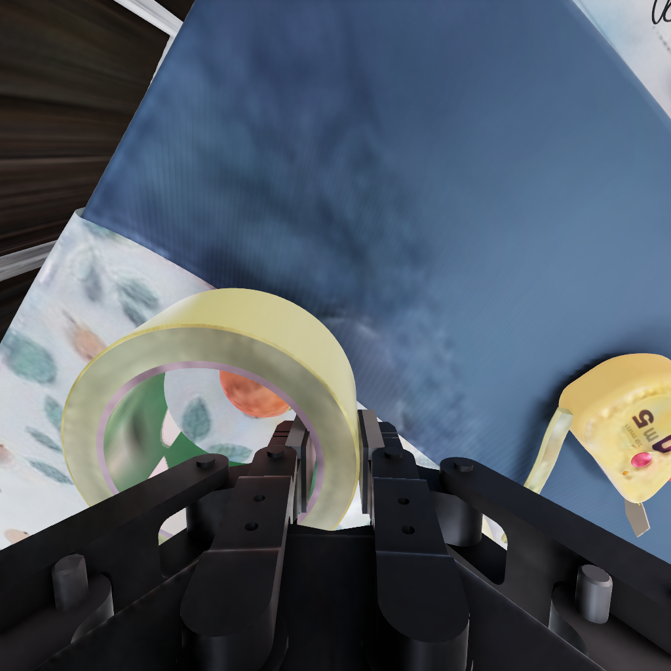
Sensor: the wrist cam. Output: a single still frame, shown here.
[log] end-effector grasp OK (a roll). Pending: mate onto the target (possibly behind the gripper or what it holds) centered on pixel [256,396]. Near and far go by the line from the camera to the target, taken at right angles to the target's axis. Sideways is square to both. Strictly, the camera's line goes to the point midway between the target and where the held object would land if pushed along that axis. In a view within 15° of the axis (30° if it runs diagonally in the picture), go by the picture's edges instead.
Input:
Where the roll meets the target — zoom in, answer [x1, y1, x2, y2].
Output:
[40, 230, 440, 630]
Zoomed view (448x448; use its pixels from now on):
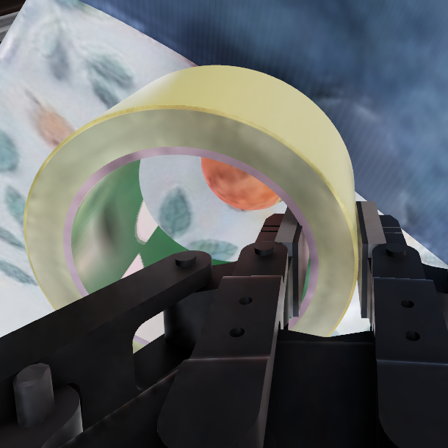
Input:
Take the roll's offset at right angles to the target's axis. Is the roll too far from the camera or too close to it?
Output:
Too close to the camera, by 2 mm.
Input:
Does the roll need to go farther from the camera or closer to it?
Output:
Farther from the camera, by 2 mm.
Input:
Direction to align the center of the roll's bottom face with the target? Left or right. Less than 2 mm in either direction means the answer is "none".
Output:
right
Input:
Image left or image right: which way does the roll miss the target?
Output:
Image left
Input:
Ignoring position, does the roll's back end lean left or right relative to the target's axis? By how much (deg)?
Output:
left, 1.8°
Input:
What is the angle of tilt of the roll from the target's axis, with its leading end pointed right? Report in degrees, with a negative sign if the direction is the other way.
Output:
1.8
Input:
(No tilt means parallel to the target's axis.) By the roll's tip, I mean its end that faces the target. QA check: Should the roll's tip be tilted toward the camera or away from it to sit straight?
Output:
The tip should be tilted 4.8° toward the camera.
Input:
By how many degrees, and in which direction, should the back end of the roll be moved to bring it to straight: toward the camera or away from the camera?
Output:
4.8°, away from the camera
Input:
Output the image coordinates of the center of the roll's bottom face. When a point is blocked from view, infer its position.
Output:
(228, 187)
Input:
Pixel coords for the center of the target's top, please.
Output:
(243, 186)
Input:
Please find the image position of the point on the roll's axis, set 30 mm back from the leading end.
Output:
(207, 230)
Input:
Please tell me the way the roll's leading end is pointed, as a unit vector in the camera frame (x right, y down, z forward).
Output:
[0.02, -0.34, 0.94]
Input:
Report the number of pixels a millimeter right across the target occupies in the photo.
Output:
2.3
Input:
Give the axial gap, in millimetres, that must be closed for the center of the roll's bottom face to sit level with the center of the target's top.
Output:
6 mm
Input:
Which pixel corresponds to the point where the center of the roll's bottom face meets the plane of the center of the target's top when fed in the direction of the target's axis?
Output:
(232, 179)
